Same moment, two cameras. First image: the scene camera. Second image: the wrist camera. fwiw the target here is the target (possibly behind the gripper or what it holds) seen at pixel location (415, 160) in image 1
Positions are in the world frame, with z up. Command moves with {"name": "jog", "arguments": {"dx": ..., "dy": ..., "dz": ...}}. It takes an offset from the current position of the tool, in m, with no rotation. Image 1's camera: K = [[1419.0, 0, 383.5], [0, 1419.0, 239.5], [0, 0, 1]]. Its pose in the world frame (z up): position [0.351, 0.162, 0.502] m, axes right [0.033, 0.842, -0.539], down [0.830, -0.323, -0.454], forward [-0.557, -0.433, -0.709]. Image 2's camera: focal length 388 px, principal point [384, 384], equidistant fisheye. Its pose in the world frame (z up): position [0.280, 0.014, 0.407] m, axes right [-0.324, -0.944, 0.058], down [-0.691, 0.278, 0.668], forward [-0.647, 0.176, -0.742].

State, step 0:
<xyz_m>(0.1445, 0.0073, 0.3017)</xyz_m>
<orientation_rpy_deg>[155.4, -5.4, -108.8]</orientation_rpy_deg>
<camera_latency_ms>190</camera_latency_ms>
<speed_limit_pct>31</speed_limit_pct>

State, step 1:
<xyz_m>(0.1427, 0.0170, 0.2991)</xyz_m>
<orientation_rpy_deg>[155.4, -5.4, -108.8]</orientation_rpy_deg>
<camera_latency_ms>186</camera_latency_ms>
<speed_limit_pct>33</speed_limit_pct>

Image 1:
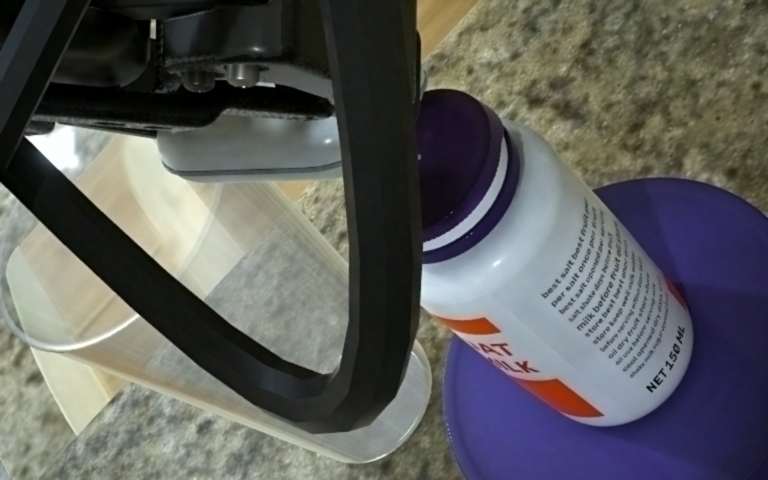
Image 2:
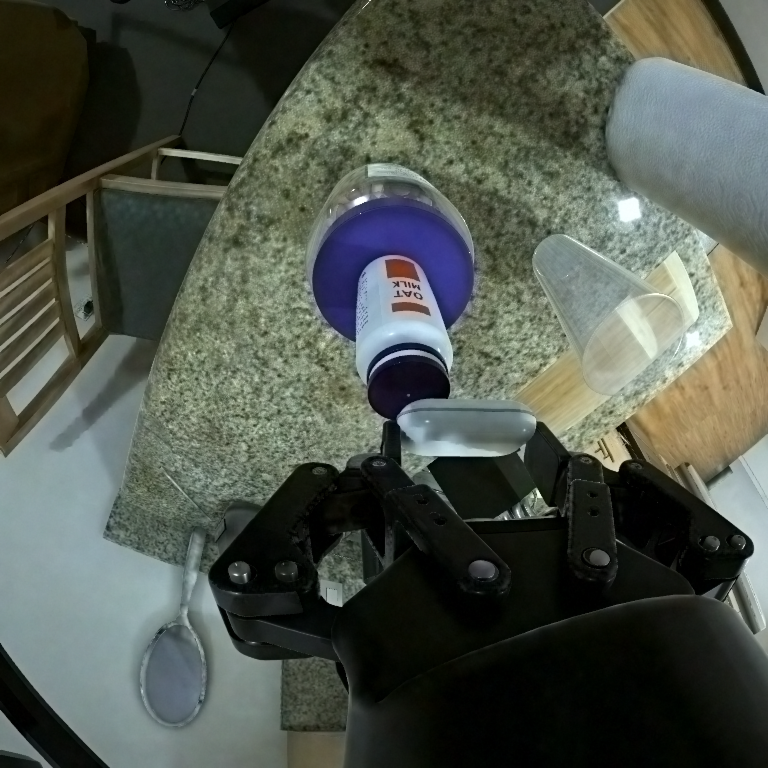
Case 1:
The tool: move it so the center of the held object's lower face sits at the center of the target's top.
{"name": "jog", "arguments": {"dx": 0.0068, "dy": 0.0223, "dz": -0.0125}}

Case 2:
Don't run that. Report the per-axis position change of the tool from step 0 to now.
(-0.0018, 0.0097, -0.0026)
